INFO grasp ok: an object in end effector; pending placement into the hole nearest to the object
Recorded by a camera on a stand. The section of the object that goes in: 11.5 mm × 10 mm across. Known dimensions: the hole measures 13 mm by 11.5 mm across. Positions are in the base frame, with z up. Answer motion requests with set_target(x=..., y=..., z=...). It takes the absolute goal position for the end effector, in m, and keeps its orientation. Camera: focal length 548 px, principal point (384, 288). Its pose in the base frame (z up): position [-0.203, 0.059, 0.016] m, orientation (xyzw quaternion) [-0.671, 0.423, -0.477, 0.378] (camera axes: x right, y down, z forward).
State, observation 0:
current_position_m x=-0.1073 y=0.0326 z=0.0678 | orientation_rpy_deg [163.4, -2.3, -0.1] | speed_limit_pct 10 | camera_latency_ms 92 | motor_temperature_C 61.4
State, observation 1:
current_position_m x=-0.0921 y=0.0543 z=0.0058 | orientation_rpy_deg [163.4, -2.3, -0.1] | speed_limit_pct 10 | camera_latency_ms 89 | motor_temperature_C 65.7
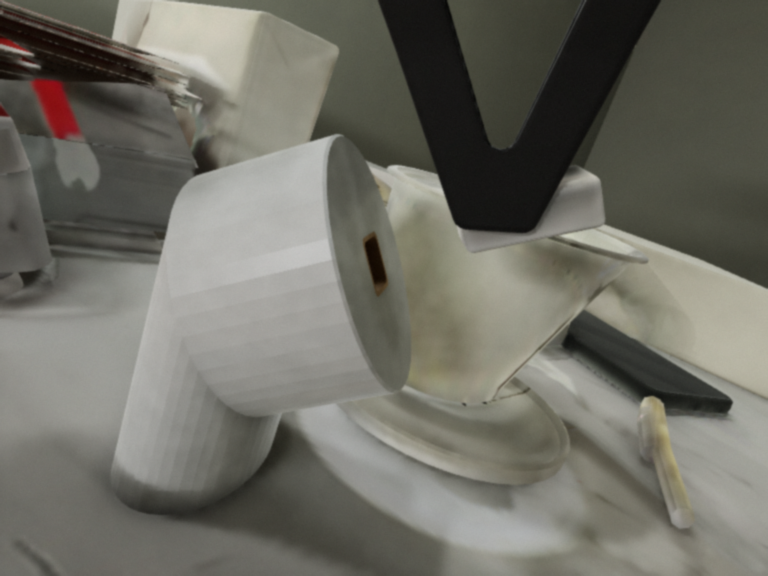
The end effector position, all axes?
x=-0.0921 y=0.0543 z=0.0058
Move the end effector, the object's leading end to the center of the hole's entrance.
set_target(x=-0.0816, y=0.0684, z=-0.0096)
